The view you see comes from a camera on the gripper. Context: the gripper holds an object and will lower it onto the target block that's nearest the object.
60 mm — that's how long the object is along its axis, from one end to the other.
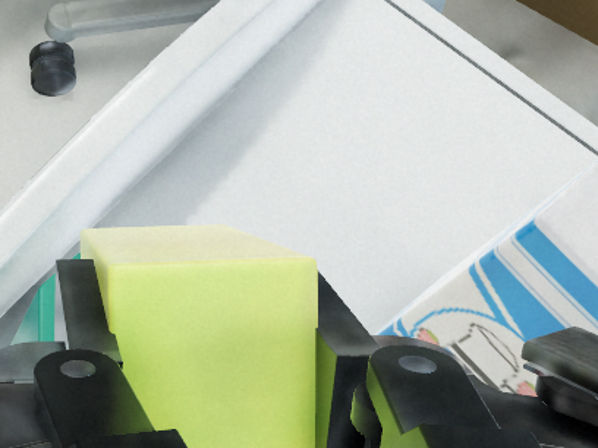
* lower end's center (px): x=154, y=296
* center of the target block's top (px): x=124, y=325
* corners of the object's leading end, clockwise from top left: x=79, y=228, x=226, y=223, x=229, y=364, x=83, y=368
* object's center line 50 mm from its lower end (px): x=202, y=346
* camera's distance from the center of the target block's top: 21.9 cm
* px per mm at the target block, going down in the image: 4.3
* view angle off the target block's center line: 28°
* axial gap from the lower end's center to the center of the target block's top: 16 mm
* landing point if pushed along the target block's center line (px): x=132, y=325

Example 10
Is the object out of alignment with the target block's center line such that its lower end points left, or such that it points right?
right

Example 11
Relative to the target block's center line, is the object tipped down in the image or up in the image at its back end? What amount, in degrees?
down, 32°

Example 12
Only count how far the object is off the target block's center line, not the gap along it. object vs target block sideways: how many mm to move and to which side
2 mm, left

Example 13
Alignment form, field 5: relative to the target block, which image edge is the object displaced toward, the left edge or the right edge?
Right edge
